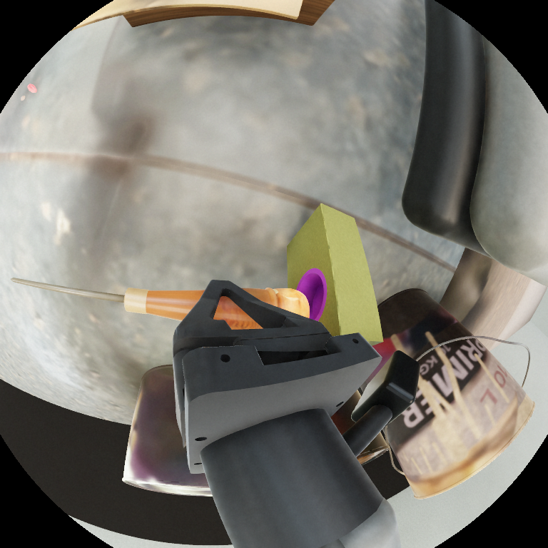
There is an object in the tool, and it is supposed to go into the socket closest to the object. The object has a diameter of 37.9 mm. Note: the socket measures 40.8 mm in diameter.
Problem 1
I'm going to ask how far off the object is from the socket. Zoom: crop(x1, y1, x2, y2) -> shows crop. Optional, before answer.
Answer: crop(110, 170, 360, 420)
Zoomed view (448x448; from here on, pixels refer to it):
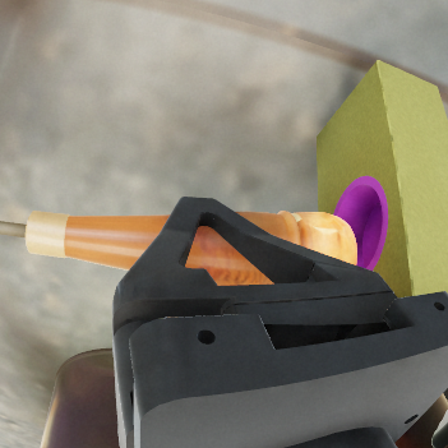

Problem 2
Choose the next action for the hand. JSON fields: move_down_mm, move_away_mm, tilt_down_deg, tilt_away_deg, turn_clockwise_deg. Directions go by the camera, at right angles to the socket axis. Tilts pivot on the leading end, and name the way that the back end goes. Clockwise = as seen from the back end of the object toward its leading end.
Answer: {"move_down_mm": -12.2, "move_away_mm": -5.6, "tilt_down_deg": -7, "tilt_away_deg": 1, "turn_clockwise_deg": 0}

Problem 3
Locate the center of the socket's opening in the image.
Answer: (354, 230)

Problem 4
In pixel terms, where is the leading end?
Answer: (340, 256)

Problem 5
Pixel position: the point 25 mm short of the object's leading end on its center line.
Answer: (287, 254)

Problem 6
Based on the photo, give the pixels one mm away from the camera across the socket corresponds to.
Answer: 1.2

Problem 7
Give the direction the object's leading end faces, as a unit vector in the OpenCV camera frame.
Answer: [0.92, 0.11, 0.37]

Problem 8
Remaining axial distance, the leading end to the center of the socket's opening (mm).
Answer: 1 mm

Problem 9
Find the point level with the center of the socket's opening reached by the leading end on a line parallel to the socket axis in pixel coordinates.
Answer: (343, 257)

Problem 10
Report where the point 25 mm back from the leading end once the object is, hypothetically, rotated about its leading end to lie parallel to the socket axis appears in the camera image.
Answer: (288, 247)

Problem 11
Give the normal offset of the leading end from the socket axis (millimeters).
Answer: 13
